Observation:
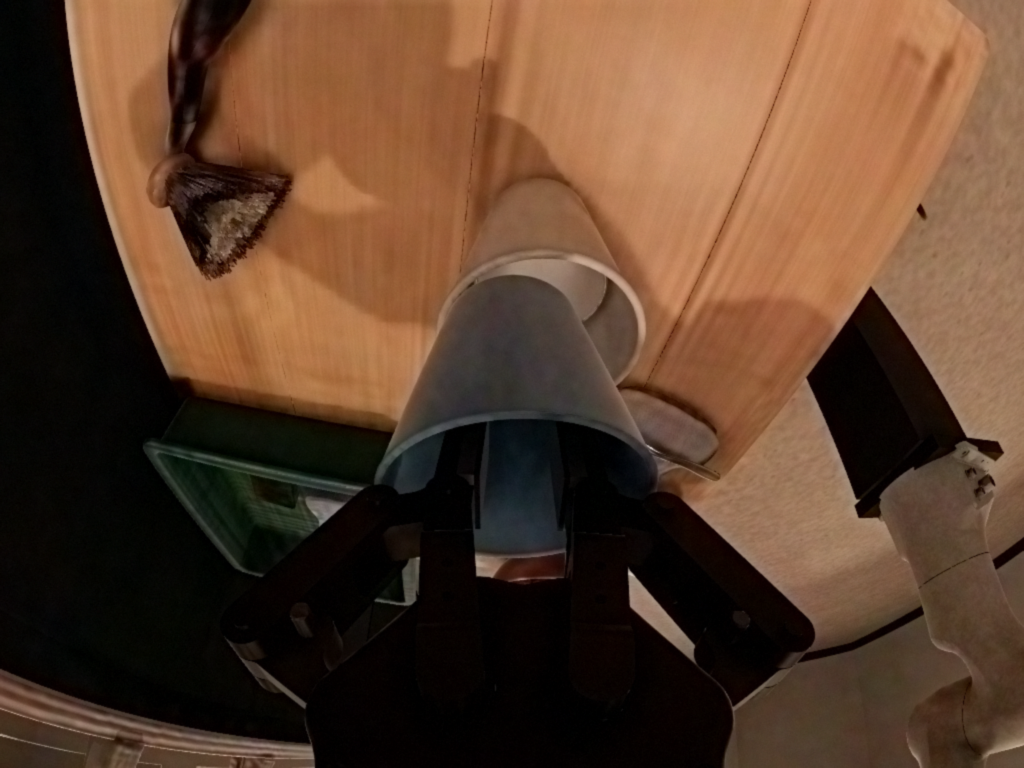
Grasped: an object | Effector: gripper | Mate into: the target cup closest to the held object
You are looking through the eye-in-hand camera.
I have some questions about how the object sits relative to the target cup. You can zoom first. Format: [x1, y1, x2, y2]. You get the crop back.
[260, 80, 740, 560]
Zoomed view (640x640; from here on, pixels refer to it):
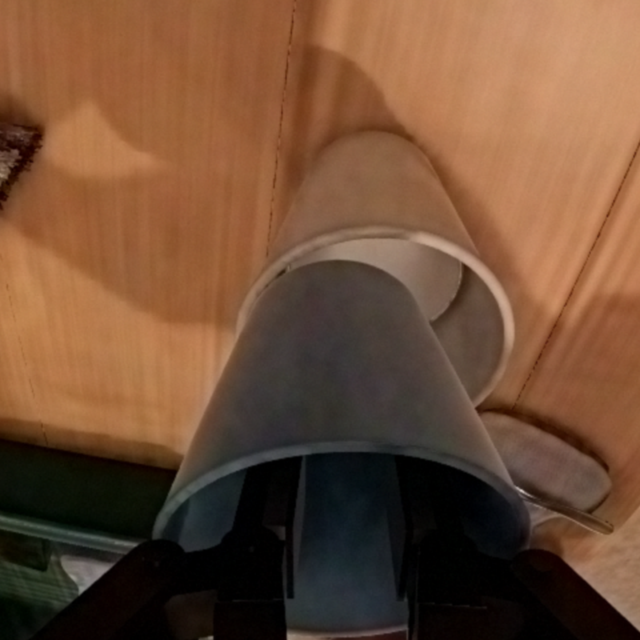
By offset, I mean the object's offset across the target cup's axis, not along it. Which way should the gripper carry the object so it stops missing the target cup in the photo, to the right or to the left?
It should carry it to the right.
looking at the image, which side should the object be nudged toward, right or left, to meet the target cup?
right
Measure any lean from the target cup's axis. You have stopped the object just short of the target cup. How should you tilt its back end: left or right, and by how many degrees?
Left, 3°
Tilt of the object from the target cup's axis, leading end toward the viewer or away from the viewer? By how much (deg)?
0°
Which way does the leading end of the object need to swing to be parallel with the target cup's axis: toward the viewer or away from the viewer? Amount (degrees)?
0°
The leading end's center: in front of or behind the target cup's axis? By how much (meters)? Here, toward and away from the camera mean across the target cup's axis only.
in front, 0.0163 m
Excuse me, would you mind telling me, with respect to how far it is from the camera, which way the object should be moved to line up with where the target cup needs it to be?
Farther from the camera
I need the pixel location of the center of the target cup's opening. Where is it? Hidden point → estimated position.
(374, 353)
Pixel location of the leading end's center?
(335, 327)
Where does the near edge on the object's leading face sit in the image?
(334, 256)
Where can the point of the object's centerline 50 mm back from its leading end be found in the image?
(339, 458)
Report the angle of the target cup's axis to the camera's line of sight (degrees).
43°
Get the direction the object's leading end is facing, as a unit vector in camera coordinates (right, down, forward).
[-0.02, -0.73, 0.68]
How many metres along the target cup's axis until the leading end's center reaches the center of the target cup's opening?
0.0065 m
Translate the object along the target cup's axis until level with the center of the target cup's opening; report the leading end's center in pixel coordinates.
(336, 313)
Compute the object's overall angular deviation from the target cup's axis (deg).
3°
